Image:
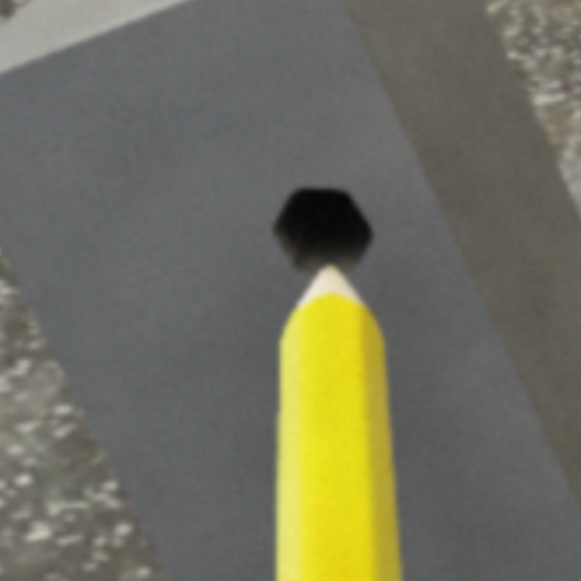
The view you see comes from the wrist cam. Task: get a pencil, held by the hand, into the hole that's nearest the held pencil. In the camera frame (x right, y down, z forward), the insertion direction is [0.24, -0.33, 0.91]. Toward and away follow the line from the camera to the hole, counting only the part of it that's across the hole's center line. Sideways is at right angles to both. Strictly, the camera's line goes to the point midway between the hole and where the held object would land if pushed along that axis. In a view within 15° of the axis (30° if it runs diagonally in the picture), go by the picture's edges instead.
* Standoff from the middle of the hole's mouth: 1.11 cm

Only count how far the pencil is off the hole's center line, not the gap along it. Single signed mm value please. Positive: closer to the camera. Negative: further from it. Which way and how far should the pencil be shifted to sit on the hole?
-3.8

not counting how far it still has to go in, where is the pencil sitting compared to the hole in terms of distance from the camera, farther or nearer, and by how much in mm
nearer, 3.8 mm

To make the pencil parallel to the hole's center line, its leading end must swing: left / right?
Right

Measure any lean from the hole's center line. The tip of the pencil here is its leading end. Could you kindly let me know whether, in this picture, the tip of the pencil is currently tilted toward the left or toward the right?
The tip is tilted toward the left.

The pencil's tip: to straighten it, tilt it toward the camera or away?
Toward, by 9°.

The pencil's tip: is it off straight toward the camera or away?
Away, by 9°.
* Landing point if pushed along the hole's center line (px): (362, 208)
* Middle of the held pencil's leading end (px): (329, 263)
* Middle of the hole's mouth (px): (322, 232)
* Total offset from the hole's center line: 0.42 cm
